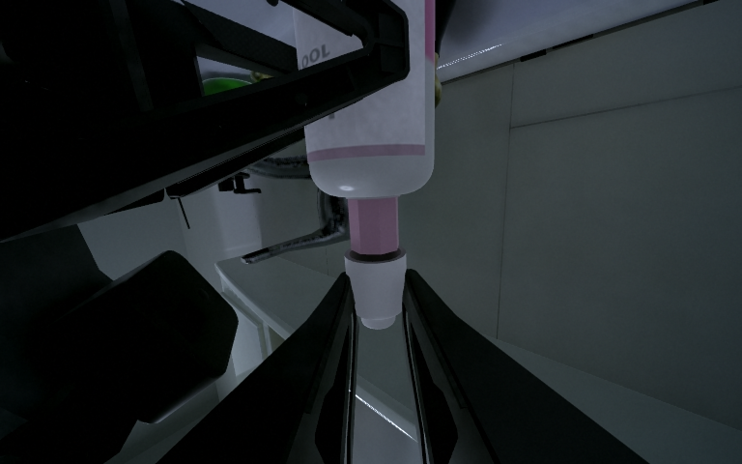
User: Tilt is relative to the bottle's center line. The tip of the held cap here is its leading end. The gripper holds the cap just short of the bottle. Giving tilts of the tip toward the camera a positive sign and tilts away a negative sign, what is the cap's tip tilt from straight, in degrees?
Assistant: +2°
